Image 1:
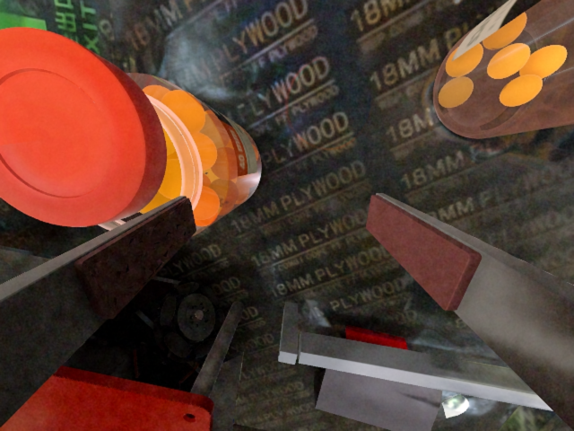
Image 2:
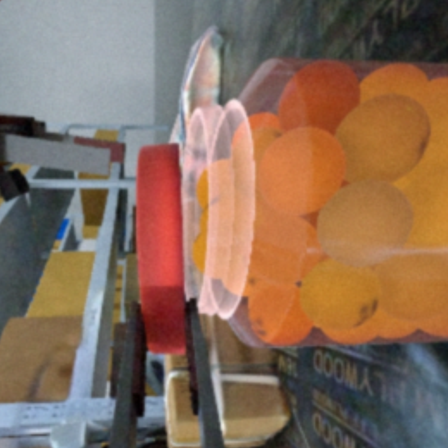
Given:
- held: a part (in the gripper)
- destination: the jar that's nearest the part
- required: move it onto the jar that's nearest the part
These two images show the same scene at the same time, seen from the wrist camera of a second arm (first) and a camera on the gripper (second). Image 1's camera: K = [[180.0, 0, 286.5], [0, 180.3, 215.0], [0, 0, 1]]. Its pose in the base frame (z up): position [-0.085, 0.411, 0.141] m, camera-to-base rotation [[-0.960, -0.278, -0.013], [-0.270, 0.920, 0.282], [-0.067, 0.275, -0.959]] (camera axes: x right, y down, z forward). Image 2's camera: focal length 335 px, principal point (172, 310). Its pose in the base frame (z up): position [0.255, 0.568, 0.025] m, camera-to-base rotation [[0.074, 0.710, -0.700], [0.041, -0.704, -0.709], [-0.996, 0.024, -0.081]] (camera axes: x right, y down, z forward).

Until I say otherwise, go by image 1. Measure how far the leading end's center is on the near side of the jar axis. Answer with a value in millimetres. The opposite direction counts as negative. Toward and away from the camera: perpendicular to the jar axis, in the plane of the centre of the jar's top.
-13.5
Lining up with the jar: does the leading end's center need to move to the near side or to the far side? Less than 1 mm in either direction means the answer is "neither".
Near side
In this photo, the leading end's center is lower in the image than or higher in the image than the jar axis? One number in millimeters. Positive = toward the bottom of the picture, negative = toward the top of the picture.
-18.7
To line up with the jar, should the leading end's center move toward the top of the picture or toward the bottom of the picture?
Down
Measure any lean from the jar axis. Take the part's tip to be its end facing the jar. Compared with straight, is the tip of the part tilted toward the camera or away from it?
The tip is tilted 4° away from the camera.
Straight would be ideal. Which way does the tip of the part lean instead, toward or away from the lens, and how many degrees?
Away from the lens, 4°
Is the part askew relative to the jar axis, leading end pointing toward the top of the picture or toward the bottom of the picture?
Down
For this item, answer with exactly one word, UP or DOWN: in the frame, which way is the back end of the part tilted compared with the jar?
UP
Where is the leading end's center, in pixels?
(84, 143)
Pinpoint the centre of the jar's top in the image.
(115, 168)
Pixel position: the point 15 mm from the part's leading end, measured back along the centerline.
(61, 139)
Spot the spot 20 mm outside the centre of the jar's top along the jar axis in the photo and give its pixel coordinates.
(88, 169)
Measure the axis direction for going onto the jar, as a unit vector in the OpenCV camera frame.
[0.07, -0.27, 0.96]
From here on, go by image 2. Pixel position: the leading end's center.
(181, 253)
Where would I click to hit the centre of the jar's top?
(191, 218)
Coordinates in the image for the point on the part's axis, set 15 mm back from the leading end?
(157, 254)
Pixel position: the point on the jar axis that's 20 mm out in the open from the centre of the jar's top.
(160, 218)
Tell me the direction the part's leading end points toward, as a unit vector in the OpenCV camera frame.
[1.00, -0.03, -0.01]
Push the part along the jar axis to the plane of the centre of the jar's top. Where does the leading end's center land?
(192, 253)
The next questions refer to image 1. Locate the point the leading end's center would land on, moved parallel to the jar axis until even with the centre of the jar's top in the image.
(94, 144)
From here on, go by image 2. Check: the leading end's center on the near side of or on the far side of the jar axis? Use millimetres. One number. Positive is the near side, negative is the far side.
+6.6
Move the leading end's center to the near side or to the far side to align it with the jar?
Far side
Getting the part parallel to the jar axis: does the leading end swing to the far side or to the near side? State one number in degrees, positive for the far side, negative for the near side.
+5
